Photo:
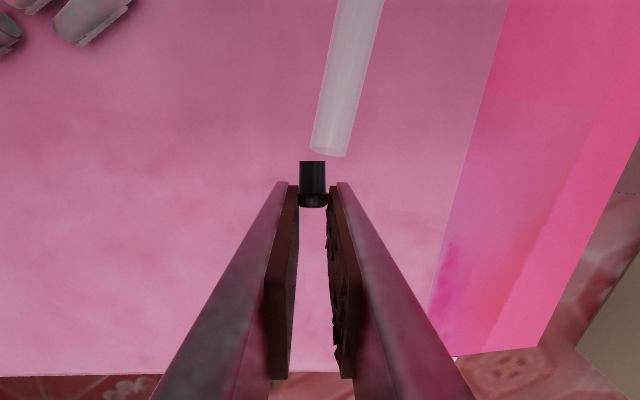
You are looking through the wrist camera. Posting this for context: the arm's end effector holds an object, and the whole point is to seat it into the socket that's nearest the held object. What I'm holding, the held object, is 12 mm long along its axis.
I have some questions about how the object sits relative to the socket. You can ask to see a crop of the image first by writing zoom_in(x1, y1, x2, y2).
zoom_in(240, 110, 350, 220)
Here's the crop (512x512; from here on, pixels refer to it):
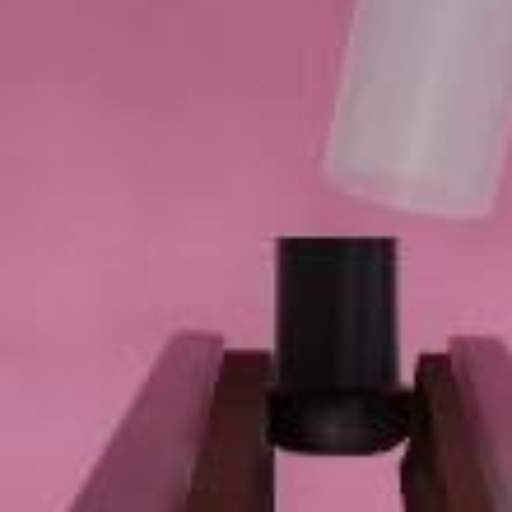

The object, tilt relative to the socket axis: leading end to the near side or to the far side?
far side

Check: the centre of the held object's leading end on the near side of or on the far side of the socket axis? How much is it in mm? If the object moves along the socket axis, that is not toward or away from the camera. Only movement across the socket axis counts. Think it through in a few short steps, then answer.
Leading end at (336, 236), socket at (406, 191)
Gap along the axis ≈ 3.3 mm
Pushed straight in, it lands at (347, 180)
Its miss has a component of 1.9 px to the near side
Scale that way ≈ 3.72 px/mm
Offset = 1.9 / 3.72 = 0.5 mm
Answer: 0.5 mm to the near side

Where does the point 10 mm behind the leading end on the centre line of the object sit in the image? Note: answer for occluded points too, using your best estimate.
(337, 412)

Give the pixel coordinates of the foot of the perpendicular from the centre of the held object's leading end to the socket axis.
(394, 247)

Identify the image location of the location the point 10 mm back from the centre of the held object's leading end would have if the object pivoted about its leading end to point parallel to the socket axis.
(303, 398)
